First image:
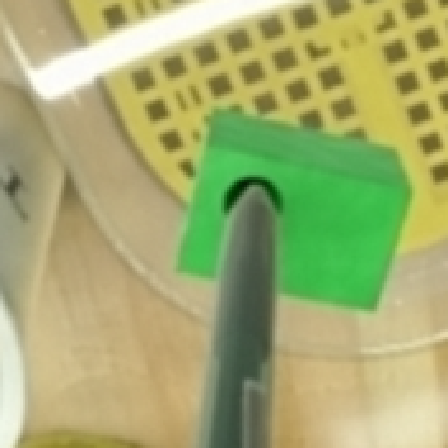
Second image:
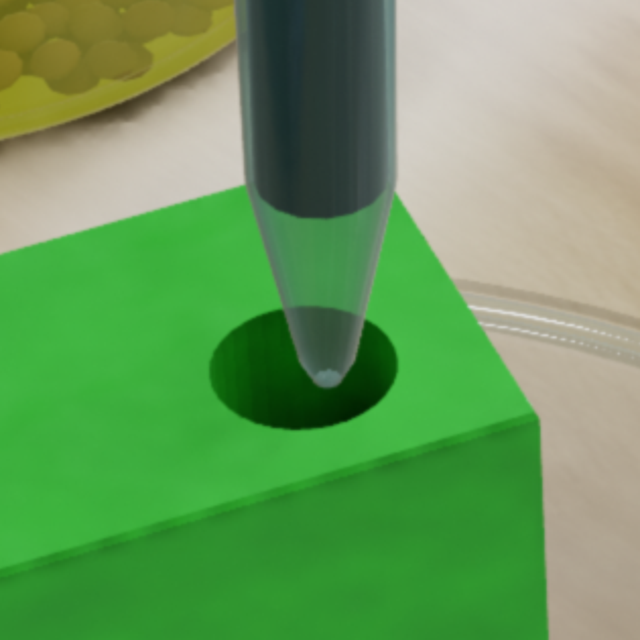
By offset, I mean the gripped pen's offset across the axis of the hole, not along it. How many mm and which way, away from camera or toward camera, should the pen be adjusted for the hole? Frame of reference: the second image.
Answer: 4 mm away from the camera.

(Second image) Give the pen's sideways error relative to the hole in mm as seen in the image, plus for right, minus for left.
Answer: +2 mm

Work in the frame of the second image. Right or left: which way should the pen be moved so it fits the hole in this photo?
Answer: left

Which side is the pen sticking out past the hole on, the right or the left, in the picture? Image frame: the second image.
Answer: right
